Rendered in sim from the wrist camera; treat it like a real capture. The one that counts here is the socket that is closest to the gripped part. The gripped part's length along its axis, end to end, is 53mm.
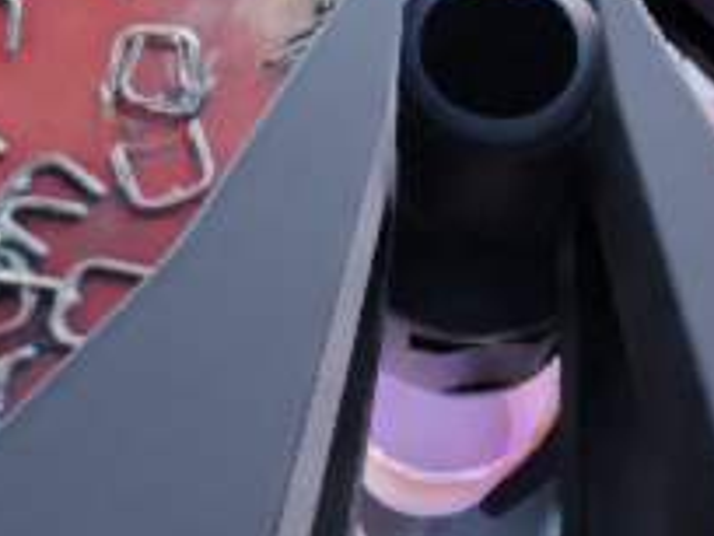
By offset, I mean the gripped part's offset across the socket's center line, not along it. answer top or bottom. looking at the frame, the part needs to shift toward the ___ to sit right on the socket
bottom
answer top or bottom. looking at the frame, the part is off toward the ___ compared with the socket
top
